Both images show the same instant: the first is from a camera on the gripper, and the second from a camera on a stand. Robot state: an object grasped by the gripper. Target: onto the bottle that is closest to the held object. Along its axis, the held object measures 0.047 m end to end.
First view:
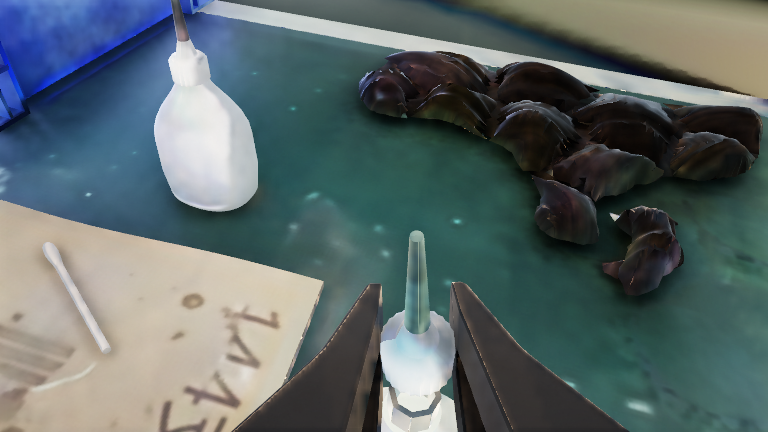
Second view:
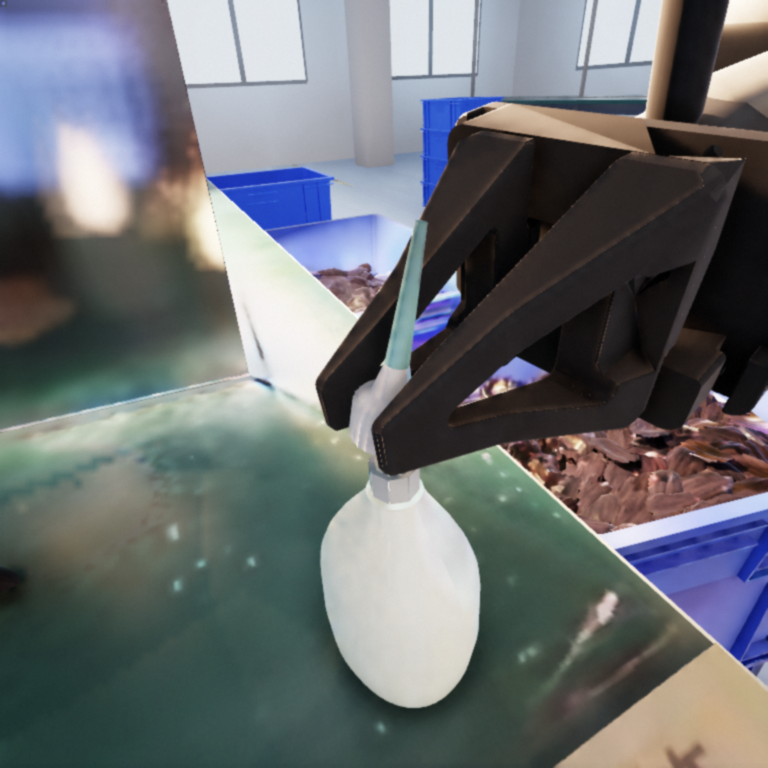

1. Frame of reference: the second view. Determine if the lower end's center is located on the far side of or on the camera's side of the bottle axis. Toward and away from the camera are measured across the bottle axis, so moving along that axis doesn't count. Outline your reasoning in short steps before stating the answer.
The second view: lower end at (384, 435), bottle at (393, 462)
The first view: lower end at (417, 360), bottle at (414, 392)
Let g be the gap along the axis, d the offset away from the second view's camera, and s the offset to the right in the second view
s ≈ -1.7 mm
In the second view it looks 6.0 mm out along the axis: 0.75 g + 0.66 d + 0.01 s = 6.0
In the first view it looks -0.7 mm across the axis (right is positive): 0.87 d - 0.49 s = -0.7
Solving: g = 9.6 mm, d = -1.8 mm
Final answer: camera's side

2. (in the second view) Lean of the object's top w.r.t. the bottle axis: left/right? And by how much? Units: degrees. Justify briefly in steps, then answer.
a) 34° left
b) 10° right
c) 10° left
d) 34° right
Lower end at (384, 435)
30 mm back along its center line: (406, 311)
If it were straight, that would be at (378, 311)
The difference has a component of 27.7 px right
At about 5.24 px/mm, that's 27.7 / 5.24 = 5.3 mm
Its top leans asin(5.3 / 30) = 10° that way, so its lower end points left
Final answer: b

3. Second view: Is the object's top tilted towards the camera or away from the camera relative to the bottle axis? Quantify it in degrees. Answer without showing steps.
away, 1°
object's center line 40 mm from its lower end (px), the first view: (416, 260)
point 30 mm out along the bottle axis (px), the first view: (429, 314)
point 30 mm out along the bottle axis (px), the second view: (389, 350)
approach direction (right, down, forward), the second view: [0.04, 0.85, 0.53]
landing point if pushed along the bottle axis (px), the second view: (386, 467)
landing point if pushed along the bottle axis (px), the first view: (413, 382)
